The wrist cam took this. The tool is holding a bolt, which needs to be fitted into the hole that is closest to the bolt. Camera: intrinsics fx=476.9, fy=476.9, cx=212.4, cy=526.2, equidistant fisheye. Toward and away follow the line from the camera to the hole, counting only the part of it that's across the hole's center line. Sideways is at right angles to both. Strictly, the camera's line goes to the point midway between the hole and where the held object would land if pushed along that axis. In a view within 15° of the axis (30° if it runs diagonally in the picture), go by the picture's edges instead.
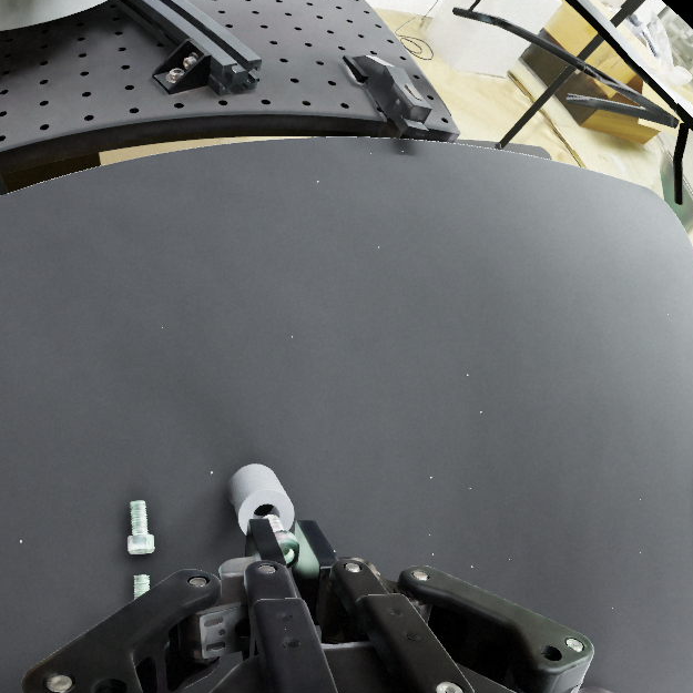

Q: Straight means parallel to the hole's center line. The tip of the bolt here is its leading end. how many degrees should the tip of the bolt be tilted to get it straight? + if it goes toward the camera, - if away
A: -6.3°

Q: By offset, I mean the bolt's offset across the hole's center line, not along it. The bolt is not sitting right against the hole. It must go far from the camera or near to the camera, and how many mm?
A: Near to the camera, by 2 mm.
